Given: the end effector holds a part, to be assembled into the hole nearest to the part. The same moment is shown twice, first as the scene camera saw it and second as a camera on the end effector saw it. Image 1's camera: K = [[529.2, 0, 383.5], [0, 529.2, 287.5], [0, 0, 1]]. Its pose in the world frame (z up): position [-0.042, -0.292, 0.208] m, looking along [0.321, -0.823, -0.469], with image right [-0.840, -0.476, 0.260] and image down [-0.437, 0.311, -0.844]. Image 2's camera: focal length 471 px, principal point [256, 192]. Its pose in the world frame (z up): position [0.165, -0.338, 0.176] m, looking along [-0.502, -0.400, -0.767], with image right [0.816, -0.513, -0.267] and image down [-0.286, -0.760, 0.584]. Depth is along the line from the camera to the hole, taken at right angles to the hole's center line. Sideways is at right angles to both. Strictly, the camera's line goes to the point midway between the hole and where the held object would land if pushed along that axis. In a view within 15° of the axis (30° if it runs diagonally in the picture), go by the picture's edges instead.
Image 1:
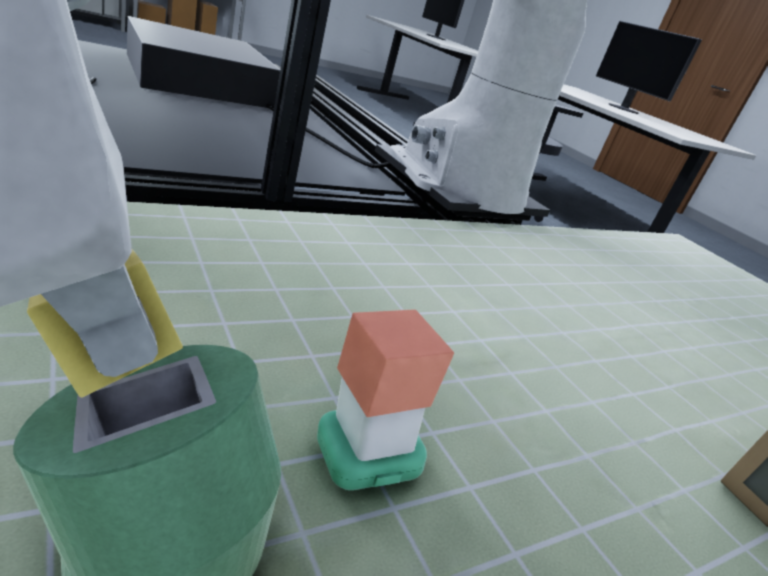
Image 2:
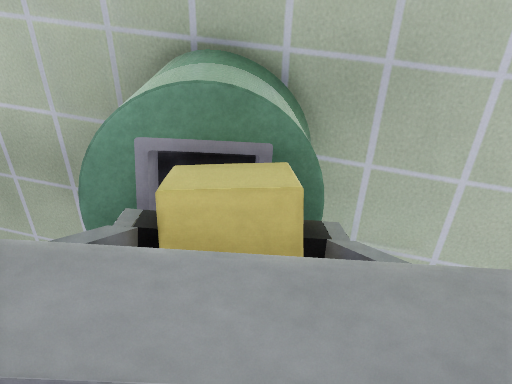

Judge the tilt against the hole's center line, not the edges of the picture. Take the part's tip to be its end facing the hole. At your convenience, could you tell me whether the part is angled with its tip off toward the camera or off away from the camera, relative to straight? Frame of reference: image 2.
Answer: Away
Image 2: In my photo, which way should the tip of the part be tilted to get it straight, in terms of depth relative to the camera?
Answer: Toward the camera
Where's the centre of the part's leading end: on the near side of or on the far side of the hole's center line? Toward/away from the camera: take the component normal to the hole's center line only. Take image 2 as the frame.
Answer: near side
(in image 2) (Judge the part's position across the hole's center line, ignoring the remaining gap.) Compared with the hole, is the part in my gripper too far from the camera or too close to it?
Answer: It's too close to the camera.
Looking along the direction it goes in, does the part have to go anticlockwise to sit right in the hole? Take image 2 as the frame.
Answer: No
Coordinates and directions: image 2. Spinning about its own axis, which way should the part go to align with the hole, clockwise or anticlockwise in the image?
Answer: It should go clockwise.
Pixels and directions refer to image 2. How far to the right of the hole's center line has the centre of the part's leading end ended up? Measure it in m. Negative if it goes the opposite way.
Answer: 0.010
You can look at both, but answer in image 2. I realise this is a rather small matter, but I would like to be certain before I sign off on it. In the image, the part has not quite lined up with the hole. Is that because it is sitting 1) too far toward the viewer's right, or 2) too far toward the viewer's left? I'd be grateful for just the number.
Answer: 1
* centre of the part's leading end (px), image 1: [128, 356]
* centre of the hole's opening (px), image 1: [143, 397]
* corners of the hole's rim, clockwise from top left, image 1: [89, 393], [188, 362], [202, 402], [87, 442]
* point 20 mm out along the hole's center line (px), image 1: [126, 347]
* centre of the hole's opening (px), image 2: [202, 204]
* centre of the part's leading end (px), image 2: [232, 219]
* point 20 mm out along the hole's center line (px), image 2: [198, 232]
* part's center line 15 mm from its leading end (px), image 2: [233, 235]
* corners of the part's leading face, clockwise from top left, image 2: [172, 164], [288, 161], [288, 271], [179, 275]
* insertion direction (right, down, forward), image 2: [-0.04, -0.37, 0.93]
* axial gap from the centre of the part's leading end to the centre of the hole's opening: 0.013 m
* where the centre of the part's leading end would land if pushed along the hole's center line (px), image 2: [232, 203]
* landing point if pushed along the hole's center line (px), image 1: [139, 386]
